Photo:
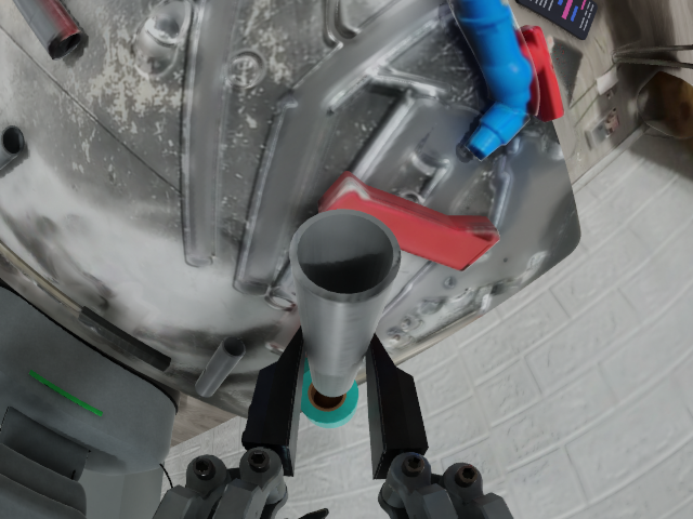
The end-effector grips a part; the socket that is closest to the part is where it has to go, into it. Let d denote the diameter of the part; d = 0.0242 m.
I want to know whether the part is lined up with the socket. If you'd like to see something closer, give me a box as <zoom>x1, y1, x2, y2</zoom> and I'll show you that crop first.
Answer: <zoom>280, 300, 440, 460</zoom>
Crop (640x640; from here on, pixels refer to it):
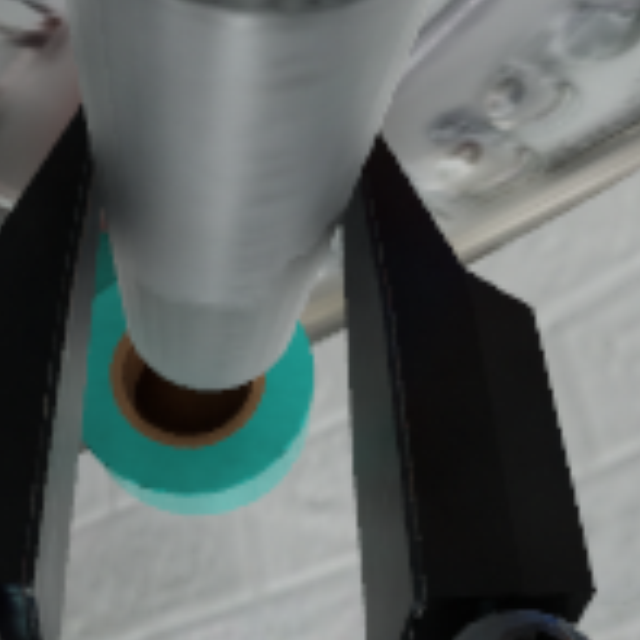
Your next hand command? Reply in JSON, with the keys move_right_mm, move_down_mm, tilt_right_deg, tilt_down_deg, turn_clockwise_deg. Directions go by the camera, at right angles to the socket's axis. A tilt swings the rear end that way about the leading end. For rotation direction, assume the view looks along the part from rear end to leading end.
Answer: {"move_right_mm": -7.6, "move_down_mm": -6.1, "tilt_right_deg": -4, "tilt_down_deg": -4, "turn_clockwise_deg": 0}
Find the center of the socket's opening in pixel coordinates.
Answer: (187, 373)
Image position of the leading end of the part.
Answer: (210, 308)
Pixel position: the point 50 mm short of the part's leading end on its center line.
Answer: (220, 209)
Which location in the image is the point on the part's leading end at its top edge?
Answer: (211, 227)
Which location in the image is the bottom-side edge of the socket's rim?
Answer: (186, 436)
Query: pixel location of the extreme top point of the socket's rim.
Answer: (189, 312)
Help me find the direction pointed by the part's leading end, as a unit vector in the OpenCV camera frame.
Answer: [-0.06, 0.55, 0.83]
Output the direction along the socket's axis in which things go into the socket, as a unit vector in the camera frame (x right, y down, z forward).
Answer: [0.01, 0.61, 0.80]
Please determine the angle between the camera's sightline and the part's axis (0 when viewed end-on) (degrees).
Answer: 12°
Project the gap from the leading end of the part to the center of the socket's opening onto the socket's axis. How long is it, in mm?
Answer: Can't tell exactly from nearly end-on: probably 60 to 87 mm. A side view would settle it.
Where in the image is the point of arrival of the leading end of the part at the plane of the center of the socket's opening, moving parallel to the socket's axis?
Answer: (226, 404)
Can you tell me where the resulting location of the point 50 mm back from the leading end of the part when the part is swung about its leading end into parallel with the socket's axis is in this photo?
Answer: (188, 179)
